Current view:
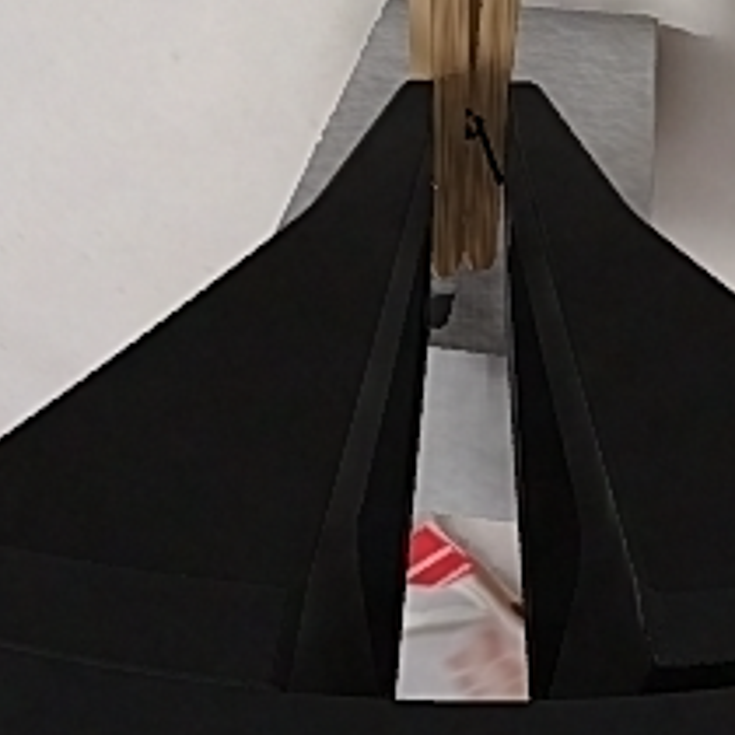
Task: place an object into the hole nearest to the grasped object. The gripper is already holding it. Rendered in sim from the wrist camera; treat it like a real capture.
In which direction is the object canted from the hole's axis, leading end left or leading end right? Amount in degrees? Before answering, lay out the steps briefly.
Leading end at [454, 261]
30 mm back along its center line: [463, 22]
If it were straight, that would be at [457, 46]
The difference has a component of 7.6 px right
At about 9.55 px/mm, that's 7.6 / 9.55 = 0.8 mm
Its back end leans asin(0.8 / 30) = 2° that way, so its leading end points left
Final answer: Left, 2 deg
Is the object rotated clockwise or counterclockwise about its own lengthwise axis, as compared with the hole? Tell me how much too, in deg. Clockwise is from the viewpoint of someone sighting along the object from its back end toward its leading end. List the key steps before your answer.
Across its leading end, its midline runs from [421, 267] to [485, 255]
Matched to the hole, that would run from [420, 257] to [488, 265]
So it's rolled about 32° counterclockwise
Final answer: Counterclockwise, 32 deg
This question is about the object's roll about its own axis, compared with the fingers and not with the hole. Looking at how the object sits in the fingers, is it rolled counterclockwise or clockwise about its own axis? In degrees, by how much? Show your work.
Across its leading end, its midline runs from [421, 267] to [485, 255]
Square in the fingers, that would run from [419, 260] to [488, 262]
So it's rolled about 23° counterclockwise
Final answer: Counterclockwise, 23 deg
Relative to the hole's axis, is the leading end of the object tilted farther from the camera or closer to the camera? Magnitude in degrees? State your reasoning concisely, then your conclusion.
If it were straight, the object would be seen about 47° from end-on
It's seen about 59° from end-on
Its back end leans 59 - 47 = 12° farther from the camera, so its leading end points closer to the camera
Final answer: Closer, 12 deg
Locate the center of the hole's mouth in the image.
[411, 300]
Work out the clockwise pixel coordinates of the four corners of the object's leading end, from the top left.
[412, 253], [474, 243], [496, 268], [432, 280]
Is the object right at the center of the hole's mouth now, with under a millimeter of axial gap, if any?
No
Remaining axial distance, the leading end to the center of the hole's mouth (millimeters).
6.6 mm
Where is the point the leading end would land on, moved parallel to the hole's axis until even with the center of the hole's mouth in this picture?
[453, 300]
